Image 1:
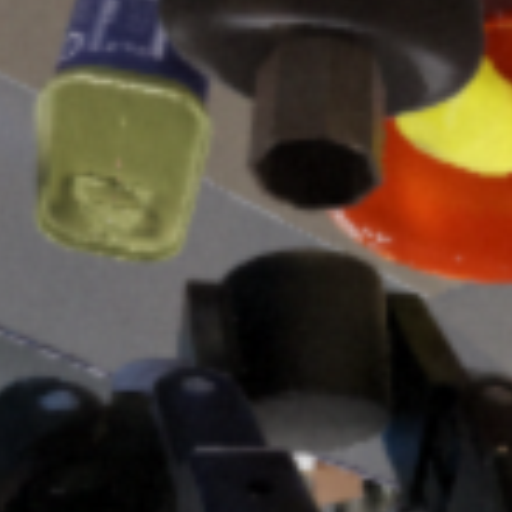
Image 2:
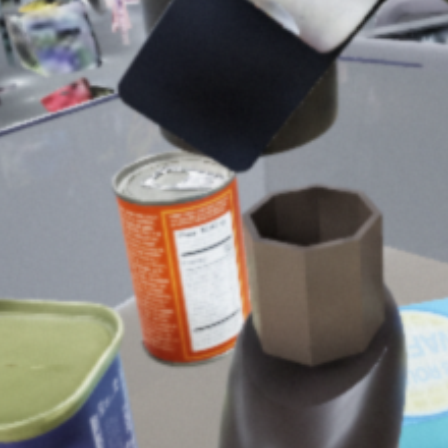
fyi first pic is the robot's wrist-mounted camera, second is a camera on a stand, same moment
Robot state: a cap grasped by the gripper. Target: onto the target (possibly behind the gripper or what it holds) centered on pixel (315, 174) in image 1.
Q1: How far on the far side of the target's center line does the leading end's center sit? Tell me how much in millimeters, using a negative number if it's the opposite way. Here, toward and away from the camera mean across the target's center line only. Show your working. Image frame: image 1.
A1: Image 1: leading end at [299, 291], target at [315, 174]
Image 2: leading end at [249, 114], target at [310, 213]
Let g be the gap along the axis, d the offset away from image 1's camera, and s the offset to the right in image 1
s ≈ -1.1 mm
In image 1 it looks 21.0 mm out along the axis: 0.81 g + 0.58 d = 21.0
In image 2 it looks -9.1 mm across the axis (right is positive): -1.0 d - 0.05 s = -9.1
Solving: g = 19.4 mm, d = 9.2 mm
Answer: 9.2

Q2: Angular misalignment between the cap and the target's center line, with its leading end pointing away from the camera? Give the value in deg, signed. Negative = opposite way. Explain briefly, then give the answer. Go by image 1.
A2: If it were straight, the cap would be seen about 61° from end-on
It's seen about 61° from end-on
Its rear end leans 61 - 61 = 0°
Answer: 0

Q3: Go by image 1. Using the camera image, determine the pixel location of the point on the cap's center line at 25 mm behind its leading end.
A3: [303, 420]

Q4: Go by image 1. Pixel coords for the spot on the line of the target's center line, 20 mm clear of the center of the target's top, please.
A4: [307, 269]

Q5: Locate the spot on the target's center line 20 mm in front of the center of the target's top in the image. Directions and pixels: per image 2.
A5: [303, 109]

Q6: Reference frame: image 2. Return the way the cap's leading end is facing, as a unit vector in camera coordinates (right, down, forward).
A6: [0.01, 0.88, 0.47]

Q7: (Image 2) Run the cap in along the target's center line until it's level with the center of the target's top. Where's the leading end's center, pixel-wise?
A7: [260, 214]

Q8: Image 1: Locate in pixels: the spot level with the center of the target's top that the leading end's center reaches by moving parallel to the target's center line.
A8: [307, 202]
